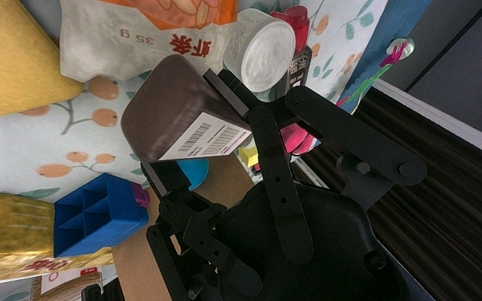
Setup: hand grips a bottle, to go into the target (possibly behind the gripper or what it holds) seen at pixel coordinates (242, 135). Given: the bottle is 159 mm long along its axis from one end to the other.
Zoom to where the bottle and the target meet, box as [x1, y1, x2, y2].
[160, 60, 280, 180]
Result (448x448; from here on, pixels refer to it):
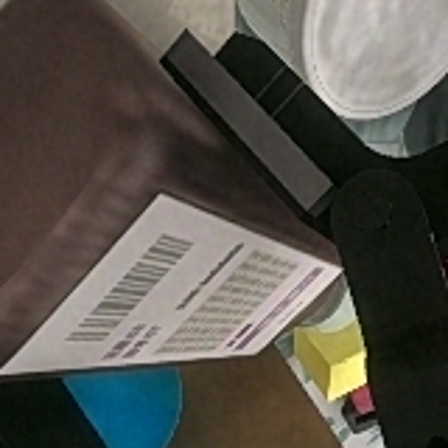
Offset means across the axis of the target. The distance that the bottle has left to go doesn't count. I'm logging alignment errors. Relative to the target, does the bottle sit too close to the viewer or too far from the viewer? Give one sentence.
It sits too close to the viewer.
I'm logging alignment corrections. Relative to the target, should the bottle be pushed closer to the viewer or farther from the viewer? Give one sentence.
It should be pushed farther from the viewer.
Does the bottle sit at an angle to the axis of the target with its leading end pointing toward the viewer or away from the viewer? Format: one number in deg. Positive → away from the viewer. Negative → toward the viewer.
19
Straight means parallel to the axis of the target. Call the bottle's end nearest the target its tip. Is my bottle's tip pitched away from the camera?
Yes.
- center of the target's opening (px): [309, 281]
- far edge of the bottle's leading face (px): [268, 267]
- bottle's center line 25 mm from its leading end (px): [282, 271]
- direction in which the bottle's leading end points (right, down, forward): [0.31, 0.01, 0.95]
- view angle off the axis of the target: 37°
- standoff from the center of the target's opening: 9 mm
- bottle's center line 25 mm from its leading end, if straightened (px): [264, 266]
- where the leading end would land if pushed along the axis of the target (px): [315, 282]
